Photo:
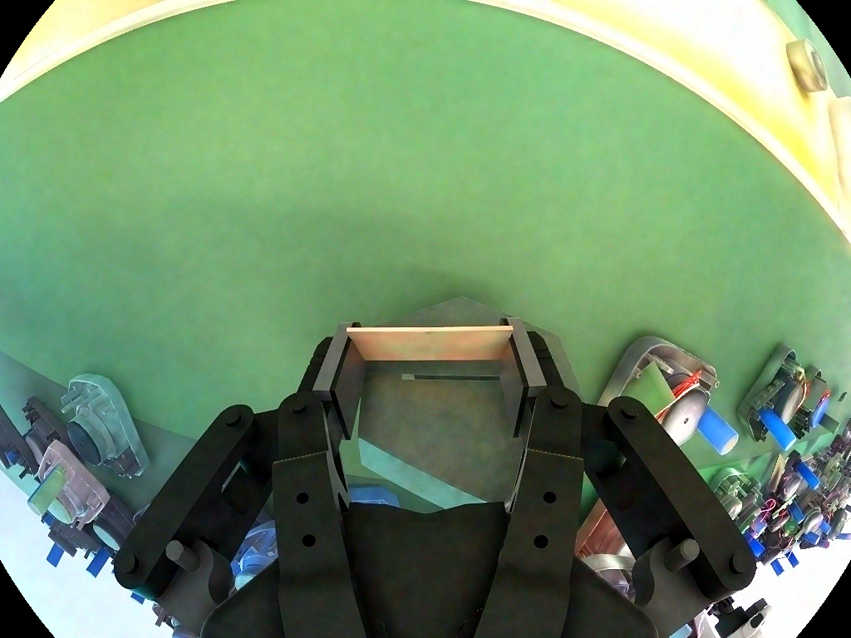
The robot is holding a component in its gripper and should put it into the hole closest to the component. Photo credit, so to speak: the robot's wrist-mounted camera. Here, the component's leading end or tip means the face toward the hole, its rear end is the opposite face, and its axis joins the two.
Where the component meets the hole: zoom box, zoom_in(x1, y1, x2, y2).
zoom_in(280, 130, 710, 560)
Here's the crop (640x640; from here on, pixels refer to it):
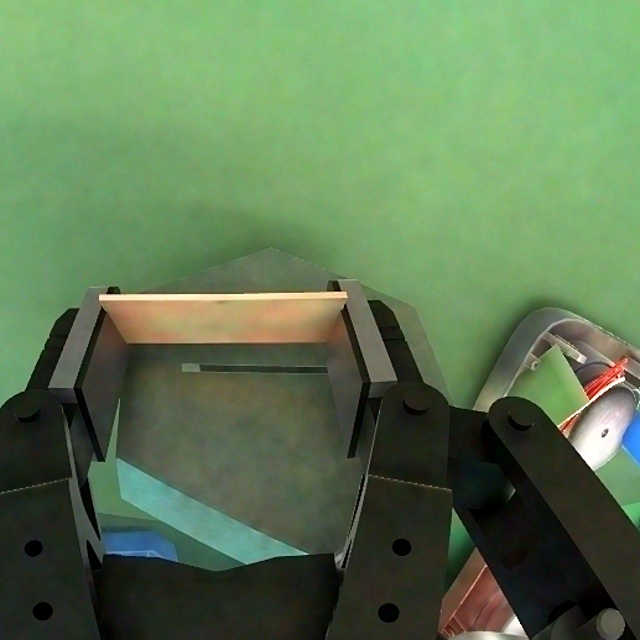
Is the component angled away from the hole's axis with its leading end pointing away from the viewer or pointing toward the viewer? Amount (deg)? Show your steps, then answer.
Leading end at (224, 341)
20 mm back along its center line: (218, 308)
If it were straight, that would be at (235, 282)
The difference has a component of 24.6 px toward the viewer
At about 3.22 px/mm, that's 24.6 / 3.22 = 7.6 mm
Its rear end leans asin(7.6 / 20) = 22° that way, so its leading end points away from the viewer
=> 22° away
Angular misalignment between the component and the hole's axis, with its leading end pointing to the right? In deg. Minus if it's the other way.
+5
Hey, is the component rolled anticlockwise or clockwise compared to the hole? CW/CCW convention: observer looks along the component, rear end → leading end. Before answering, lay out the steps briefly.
Across its leading end, its midline runs from (124, 341) to (328, 339)
Matched to the hole, that would run from (123, 347) to (327, 333)
So it's rolled about 4° clockwise
=> Clockwise
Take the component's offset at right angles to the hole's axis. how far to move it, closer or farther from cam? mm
farther, 7.0 mm
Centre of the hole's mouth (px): (296, 369)
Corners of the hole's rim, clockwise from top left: (199, 364), (382, 366), (384, 372), (199, 371)
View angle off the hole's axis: 40°
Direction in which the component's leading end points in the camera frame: [0.08, 0.46, 0.89]
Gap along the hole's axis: 11.7 mm
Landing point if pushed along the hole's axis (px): (219, 369)
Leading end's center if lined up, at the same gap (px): (306, 341)
